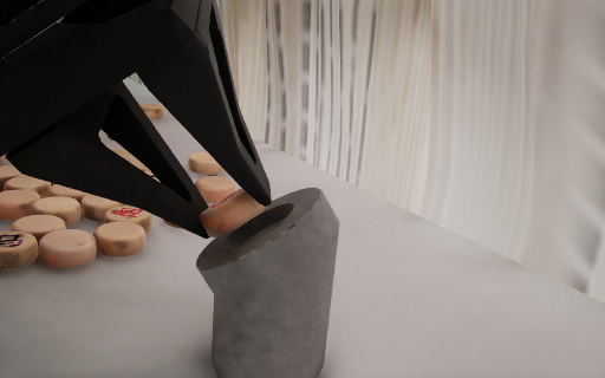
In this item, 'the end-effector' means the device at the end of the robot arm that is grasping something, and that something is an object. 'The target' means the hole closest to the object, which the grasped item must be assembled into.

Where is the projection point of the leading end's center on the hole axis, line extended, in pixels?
(252,216)

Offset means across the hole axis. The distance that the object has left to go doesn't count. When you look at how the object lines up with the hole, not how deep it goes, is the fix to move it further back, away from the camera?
No

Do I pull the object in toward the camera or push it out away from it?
Pull it in toward the camera, 3.5 mm.

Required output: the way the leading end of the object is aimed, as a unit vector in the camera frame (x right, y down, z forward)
[0.50, 0.86, 0.12]

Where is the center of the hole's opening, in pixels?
(258,225)

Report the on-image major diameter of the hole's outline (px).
83 px

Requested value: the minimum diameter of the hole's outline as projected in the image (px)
19 px

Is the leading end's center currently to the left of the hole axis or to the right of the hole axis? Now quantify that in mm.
Left, 4.5 mm

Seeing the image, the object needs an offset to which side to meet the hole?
The right

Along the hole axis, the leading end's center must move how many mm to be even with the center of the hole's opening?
4.0 mm

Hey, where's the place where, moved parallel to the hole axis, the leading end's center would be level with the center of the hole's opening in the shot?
(246,230)

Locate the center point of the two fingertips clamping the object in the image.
(239,213)

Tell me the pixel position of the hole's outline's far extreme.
(253,218)

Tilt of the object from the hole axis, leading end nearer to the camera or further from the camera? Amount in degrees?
Nearer, 5.9°

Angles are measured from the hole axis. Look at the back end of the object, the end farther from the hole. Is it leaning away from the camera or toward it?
Away

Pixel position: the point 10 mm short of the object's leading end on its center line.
(227,198)

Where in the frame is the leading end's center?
(241,221)
